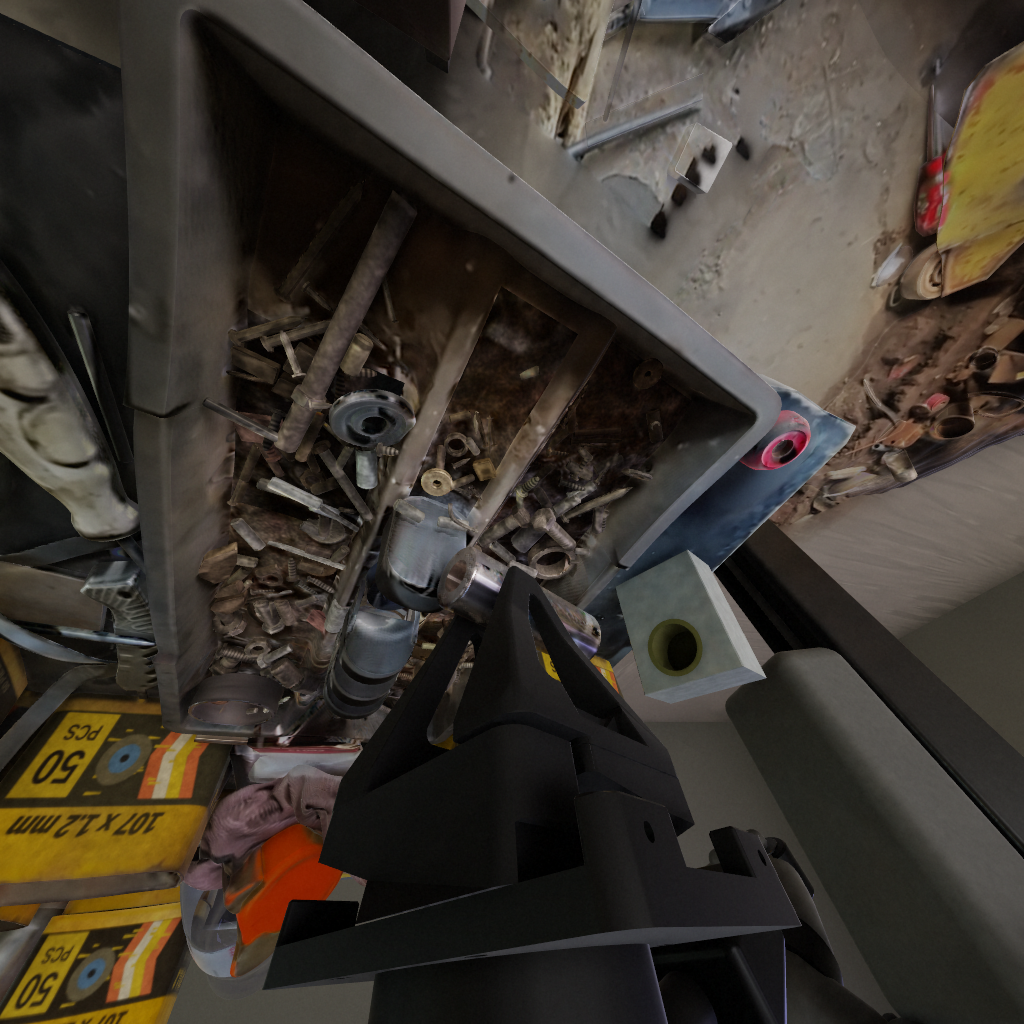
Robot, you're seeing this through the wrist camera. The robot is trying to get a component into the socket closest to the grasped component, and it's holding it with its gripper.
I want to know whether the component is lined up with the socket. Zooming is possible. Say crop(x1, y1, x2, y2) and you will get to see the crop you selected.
crop(350, 480, 760, 890)
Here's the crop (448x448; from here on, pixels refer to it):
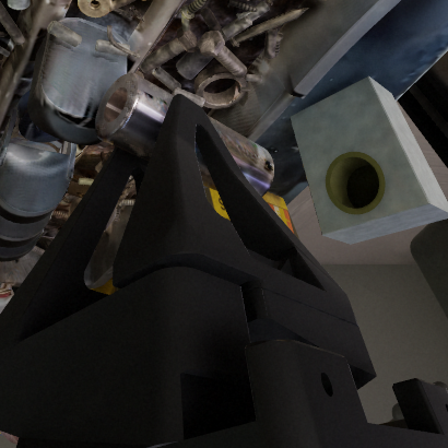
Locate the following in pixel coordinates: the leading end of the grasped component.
x=251, y=173
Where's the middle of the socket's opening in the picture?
x=353, y=181
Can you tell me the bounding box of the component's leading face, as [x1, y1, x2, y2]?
[229, 146, 275, 203]
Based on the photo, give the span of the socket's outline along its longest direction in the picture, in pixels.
52
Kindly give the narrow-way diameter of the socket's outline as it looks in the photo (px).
48
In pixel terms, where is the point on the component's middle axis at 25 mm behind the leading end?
x=216, y=156
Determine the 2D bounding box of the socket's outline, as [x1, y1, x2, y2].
[330, 156, 379, 208]
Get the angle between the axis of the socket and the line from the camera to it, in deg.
30
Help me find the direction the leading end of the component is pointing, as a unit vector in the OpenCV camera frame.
[0.73, 0.49, 0.48]
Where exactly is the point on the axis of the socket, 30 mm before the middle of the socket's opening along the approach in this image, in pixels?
x=325, y=168
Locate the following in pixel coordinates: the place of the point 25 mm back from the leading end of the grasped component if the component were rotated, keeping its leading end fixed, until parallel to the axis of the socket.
x=215, y=159
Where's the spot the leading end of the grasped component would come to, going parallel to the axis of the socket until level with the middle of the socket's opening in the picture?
x=344, y=210
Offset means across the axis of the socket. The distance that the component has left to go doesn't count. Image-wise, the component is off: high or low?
Low
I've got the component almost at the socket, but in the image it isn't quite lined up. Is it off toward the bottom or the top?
bottom
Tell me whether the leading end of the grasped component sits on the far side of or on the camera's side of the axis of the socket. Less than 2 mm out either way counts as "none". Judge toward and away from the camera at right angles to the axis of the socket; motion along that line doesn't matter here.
none
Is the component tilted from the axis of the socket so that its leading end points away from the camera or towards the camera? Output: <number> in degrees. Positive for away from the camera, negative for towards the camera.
0
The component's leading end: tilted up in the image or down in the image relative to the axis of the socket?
Down
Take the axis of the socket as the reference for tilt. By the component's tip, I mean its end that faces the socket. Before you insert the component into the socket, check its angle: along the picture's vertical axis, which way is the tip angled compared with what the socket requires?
Down
